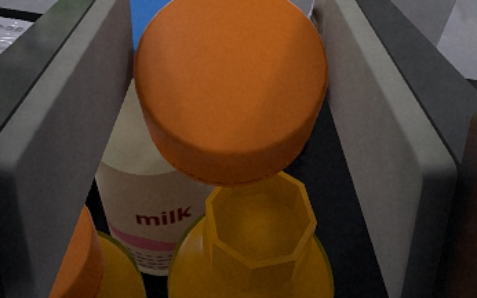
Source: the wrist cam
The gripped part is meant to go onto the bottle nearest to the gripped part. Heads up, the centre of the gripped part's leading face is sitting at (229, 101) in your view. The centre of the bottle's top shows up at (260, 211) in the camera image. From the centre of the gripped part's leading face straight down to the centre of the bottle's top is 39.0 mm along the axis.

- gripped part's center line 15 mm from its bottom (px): (231, 66)
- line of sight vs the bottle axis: 28 deg
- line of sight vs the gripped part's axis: 23 deg
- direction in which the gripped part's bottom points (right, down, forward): [-0.03, 0.53, 0.84]
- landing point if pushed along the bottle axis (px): (225, 203)
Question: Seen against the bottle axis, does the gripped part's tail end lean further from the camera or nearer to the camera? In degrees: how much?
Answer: nearer, 16 deg
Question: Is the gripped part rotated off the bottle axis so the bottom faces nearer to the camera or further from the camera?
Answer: further
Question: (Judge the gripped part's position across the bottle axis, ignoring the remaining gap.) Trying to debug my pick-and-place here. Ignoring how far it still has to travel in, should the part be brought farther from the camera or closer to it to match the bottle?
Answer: Closer
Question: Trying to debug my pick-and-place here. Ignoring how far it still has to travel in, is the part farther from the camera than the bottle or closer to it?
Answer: Farther
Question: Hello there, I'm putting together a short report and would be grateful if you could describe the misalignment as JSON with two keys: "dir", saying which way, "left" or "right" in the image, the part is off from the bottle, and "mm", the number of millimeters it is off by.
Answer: {"dir": "left", "mm": 8.7}
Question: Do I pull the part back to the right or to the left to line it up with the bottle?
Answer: right
